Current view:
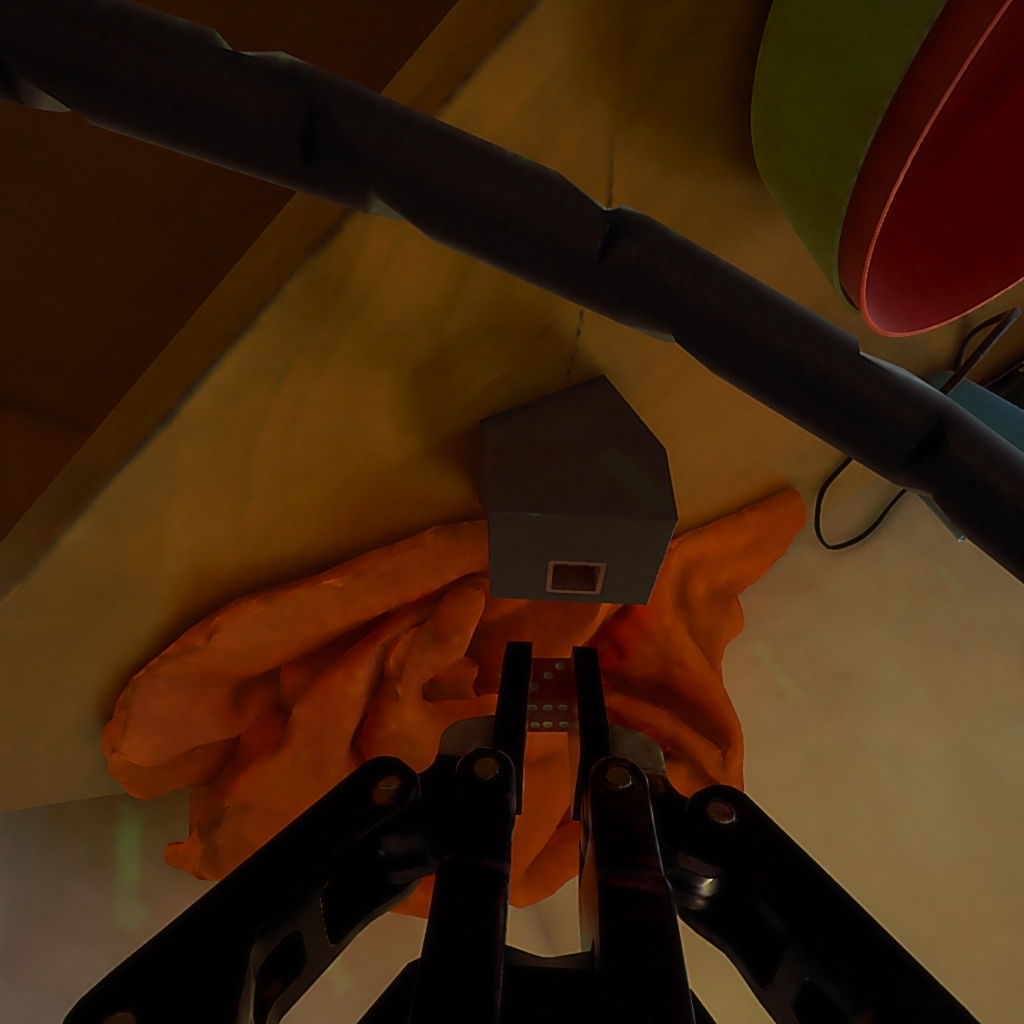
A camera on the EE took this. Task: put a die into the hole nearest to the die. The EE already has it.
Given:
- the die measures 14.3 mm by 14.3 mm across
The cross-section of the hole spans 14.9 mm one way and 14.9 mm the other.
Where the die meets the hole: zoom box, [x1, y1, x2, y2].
[440, 490, 710, 760]
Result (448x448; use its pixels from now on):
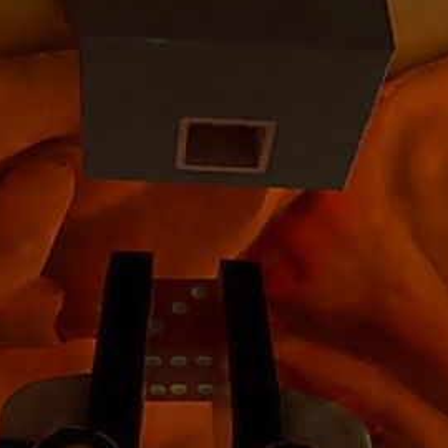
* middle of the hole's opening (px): (224, 146)
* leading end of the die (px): (180, 305)
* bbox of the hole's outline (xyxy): [183, 122, 267, 168]
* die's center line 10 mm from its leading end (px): (179, 354)
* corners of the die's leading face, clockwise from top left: (135, 276), (221, 276), (222, 332), (141, 332)
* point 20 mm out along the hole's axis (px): (226, 238)
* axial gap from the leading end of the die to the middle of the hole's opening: 3.44 cm
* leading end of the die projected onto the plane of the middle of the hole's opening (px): (181, 137)
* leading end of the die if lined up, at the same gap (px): (228, 313)
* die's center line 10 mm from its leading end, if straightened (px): (179, 362)
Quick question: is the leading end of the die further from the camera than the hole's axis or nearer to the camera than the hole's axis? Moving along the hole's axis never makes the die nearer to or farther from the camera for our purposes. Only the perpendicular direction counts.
nearer
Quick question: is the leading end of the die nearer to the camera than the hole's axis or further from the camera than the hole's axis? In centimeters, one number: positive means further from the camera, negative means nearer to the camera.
-0.30
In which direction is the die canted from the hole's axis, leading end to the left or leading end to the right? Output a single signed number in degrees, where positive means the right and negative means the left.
-0.4
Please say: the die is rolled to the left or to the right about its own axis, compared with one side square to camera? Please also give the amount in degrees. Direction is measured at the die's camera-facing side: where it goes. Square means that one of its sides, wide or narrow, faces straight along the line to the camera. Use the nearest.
left, 2.5 deg
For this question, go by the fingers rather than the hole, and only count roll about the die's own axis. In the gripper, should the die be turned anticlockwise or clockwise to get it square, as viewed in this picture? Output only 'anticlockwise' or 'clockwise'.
clockwise
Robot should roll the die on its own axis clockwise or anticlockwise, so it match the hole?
clockwise
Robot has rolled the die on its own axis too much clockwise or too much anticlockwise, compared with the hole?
anticlockwise
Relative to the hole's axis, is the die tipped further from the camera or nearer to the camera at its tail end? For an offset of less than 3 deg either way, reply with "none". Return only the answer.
nearer
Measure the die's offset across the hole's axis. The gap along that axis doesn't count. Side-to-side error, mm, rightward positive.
-8.3 mm
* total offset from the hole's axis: 0.88 cm
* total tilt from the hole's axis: 15.3 deg
